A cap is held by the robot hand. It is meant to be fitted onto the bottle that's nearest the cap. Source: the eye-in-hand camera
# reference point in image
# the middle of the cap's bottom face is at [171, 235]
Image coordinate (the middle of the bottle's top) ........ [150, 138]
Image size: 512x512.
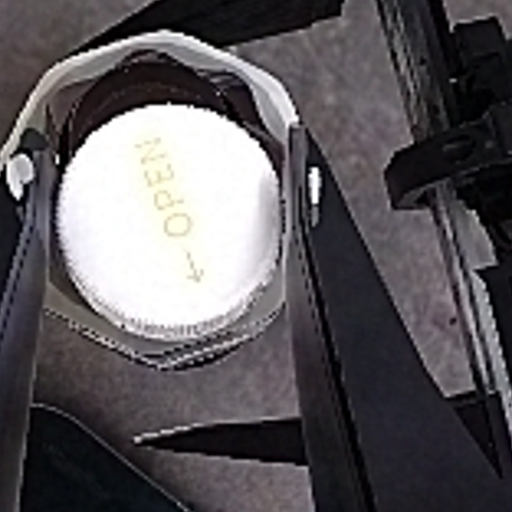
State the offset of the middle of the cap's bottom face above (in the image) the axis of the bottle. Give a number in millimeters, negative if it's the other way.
-14.7
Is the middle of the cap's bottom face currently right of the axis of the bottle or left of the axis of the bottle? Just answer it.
right
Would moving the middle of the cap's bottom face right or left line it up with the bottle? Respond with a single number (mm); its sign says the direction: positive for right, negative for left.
-3.4
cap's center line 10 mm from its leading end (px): [170, 220]
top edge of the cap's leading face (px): [172, 134]
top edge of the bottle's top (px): [152, 57]
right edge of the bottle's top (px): [234, 139]
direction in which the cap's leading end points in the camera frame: [-0.04, 0.39, 0.92]
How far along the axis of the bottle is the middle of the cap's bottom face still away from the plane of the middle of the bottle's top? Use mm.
Unclear when looking along the axis: about 0 to 11 mm. A side view would settle it.
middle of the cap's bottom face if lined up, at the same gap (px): [149, 134]
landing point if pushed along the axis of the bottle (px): [171, 238]
